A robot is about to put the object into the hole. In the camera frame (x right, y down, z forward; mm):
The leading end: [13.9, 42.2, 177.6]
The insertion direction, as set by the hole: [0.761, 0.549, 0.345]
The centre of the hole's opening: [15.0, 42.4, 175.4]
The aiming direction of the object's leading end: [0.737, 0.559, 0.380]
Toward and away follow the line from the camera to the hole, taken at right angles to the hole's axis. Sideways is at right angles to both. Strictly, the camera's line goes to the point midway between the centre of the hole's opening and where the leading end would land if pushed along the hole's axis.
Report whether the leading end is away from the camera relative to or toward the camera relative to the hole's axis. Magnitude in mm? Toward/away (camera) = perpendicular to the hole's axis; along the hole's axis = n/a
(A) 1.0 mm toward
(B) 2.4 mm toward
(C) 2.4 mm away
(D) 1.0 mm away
C

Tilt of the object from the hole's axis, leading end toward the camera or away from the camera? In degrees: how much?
away, 2°

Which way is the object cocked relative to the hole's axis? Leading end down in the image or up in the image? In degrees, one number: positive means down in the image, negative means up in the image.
1
